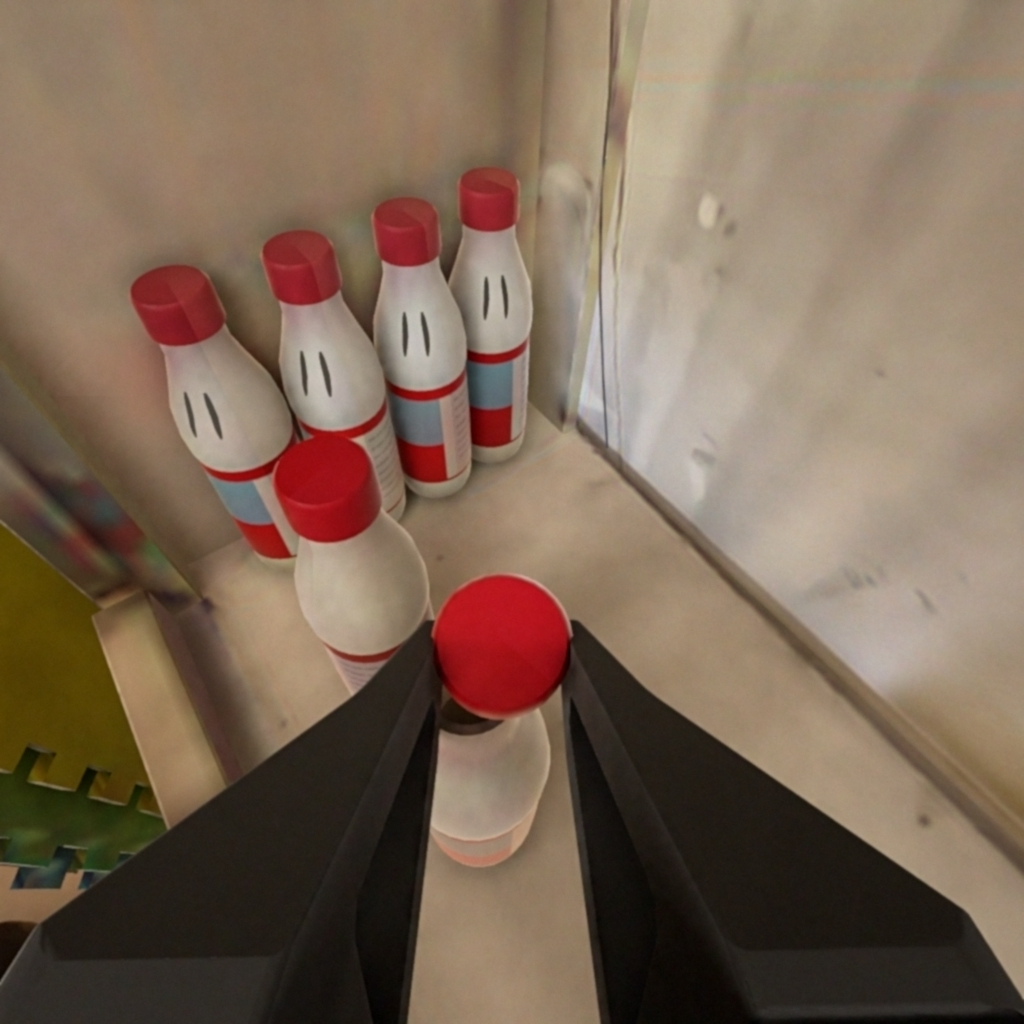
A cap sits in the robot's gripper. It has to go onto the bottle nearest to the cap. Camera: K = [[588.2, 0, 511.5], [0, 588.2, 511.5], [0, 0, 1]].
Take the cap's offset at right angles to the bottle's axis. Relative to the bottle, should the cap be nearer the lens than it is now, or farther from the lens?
Nearer

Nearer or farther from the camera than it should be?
farther

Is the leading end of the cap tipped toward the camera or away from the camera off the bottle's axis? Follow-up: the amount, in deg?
Away, 15 degrees

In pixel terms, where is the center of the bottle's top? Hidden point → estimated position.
[468, 680]

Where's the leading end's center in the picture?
[501, 651]

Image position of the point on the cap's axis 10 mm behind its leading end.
[502, 643]

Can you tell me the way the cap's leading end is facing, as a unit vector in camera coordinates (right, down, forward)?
[-0.02, 0.35, 0.94]

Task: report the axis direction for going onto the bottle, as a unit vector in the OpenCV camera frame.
[-0.03, 0.59, 0.81]

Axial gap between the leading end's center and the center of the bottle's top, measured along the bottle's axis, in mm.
5.2 mm

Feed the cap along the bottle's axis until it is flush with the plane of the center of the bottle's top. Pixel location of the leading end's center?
[501, 661]

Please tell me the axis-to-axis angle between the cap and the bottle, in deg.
15 degrees
